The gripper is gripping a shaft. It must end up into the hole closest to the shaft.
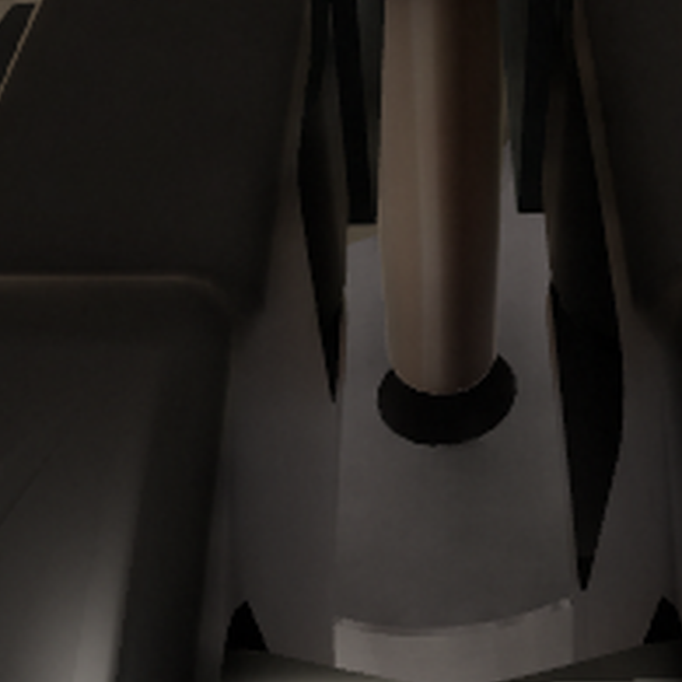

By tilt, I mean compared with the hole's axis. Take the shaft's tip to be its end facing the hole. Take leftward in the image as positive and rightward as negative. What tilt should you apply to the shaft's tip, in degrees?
-7°
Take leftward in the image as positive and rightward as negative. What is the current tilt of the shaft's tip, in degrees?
7°
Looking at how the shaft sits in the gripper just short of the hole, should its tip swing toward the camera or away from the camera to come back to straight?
Its tip should swing 4° toward the camera.
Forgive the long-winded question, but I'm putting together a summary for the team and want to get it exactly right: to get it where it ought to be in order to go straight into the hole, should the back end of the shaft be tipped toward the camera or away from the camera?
Away
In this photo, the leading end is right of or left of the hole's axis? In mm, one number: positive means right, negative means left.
0
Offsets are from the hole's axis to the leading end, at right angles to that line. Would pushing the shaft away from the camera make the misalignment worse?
Yes
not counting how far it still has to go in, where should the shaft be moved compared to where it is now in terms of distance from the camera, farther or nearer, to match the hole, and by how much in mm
nearer, 2 mm
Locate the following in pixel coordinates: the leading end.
(442, 356)
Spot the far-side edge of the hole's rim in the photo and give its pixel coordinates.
(436, 343)
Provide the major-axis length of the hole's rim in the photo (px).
140
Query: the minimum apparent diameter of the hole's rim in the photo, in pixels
102
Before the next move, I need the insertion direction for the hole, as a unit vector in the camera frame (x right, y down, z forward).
[0.13, 0.75, 0.65]
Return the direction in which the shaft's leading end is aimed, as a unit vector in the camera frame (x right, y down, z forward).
[0.01, 0.72, 0.69]
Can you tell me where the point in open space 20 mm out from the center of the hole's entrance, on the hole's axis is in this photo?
(420, 260)
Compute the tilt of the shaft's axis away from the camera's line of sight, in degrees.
42
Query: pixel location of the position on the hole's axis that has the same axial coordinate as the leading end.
(441, 366)
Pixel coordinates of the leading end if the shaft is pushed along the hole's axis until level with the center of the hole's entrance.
(447, 381)
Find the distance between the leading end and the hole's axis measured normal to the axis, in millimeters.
2
